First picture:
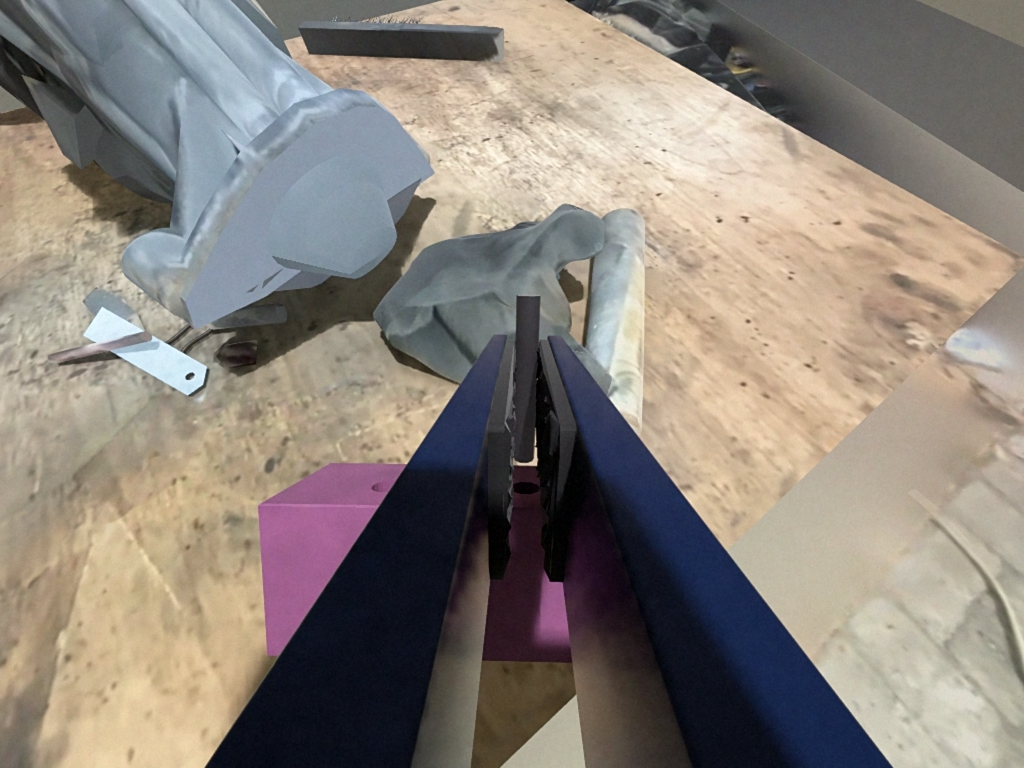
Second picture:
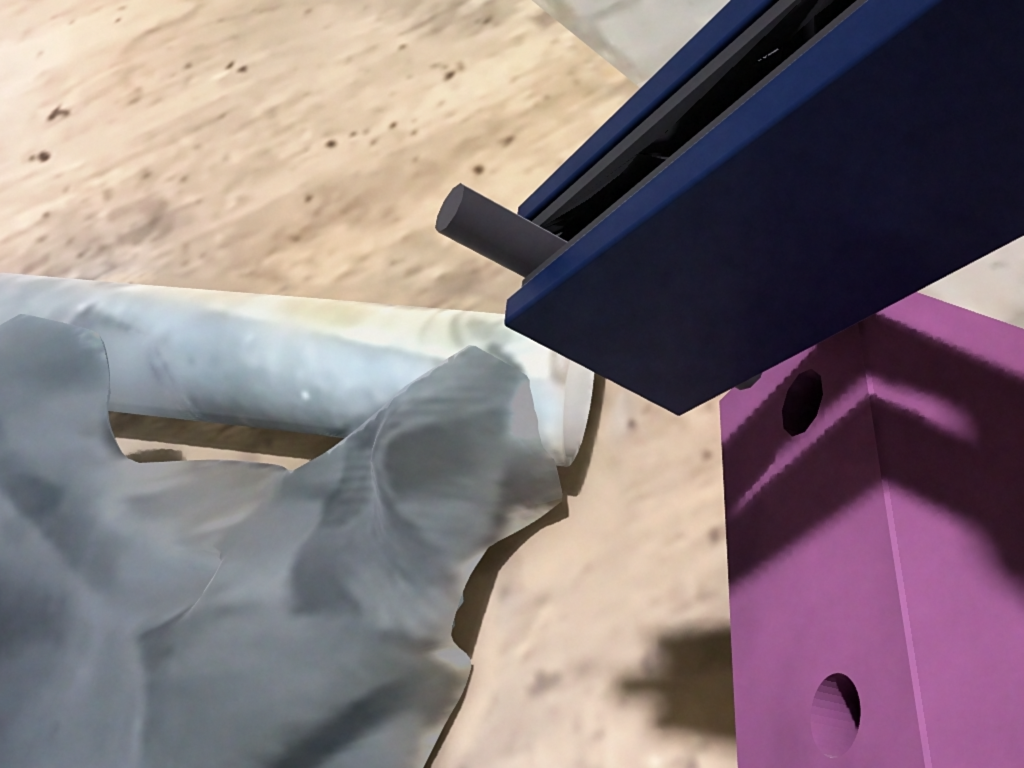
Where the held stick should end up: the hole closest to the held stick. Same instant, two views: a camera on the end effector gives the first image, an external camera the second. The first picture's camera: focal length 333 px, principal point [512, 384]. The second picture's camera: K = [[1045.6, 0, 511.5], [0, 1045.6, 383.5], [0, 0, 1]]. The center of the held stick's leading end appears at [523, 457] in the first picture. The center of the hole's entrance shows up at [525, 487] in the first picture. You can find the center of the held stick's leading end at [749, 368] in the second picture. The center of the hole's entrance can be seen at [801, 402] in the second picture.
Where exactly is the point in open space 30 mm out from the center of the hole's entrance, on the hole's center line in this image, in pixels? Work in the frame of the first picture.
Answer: [526, 388]
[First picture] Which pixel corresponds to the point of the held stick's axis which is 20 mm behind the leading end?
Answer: [525, 391]
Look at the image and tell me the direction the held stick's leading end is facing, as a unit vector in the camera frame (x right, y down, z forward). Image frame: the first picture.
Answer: [-0.01, 0.95, 0.31]
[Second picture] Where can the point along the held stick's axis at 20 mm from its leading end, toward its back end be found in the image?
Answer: [627, 303]
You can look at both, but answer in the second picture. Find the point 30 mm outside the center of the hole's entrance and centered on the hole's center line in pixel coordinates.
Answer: [596, 340]
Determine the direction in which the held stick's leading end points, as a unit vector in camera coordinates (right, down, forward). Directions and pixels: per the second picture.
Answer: [0.82, 0.38, 0.42]
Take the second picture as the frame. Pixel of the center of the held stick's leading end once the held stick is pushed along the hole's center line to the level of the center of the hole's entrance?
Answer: [820, 390]
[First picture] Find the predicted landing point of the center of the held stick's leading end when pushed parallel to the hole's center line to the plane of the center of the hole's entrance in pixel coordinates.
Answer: [523, 493]
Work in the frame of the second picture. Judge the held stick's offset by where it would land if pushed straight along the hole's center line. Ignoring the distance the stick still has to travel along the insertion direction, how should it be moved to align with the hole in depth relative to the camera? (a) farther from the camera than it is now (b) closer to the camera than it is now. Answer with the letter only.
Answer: a
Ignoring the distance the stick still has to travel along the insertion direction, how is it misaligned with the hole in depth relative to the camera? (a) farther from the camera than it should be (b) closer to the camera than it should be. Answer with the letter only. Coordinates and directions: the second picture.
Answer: b
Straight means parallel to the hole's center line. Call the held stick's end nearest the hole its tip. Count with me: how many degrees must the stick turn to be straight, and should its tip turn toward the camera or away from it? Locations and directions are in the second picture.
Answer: 10 degrees, toward the camera.
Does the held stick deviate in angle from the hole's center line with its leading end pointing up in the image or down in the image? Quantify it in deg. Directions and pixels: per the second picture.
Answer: 9° down
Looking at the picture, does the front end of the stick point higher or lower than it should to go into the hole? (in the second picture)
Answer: lower
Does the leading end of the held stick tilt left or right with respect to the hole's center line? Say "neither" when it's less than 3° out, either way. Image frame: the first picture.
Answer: neither
